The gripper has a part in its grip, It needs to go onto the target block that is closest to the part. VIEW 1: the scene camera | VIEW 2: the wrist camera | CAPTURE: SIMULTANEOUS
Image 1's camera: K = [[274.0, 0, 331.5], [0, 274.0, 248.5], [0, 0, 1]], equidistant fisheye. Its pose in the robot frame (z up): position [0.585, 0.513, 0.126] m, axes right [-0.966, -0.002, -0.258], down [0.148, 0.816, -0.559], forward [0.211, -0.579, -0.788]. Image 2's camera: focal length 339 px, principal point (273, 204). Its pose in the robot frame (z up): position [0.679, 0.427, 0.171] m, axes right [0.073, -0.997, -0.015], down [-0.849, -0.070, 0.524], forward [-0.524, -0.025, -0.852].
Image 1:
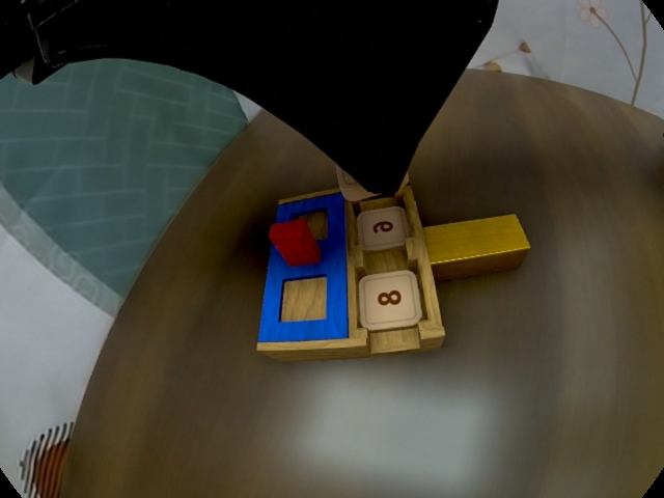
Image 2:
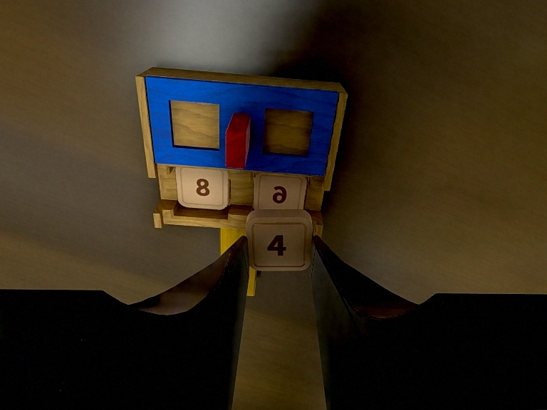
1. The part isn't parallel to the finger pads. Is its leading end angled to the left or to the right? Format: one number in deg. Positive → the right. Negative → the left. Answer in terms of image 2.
-1
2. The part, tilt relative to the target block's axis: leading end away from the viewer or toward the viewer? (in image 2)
away
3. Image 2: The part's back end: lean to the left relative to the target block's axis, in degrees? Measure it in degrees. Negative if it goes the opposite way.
0
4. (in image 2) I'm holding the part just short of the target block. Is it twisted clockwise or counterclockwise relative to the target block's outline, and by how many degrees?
Counterclockwise, 5 degrees.
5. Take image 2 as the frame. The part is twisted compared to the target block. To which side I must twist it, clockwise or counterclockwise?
Clockwise
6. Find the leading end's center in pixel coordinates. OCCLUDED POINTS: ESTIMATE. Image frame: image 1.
(372, 173)
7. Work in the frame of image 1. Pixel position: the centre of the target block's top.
(382, 227)
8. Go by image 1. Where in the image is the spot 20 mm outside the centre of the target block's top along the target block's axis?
(377, 201)
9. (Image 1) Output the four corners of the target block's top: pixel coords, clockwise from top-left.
(355, 212), (404, 204), (413, 244), (358, 252)
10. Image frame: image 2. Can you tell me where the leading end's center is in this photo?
(279, 236)
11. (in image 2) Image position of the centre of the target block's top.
(279, 194)
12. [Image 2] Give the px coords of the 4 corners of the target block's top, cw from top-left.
(254, 169), (308, 173), (302, 218), (252, 214)
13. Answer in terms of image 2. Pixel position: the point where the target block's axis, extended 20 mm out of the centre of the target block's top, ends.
(279, 214)
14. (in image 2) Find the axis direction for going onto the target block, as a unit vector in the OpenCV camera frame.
[0.02, -0.52, 0.85]
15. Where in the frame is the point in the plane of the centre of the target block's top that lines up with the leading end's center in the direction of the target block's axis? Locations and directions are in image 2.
(279, 194)
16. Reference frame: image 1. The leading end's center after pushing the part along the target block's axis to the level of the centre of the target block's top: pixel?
(382, 227)
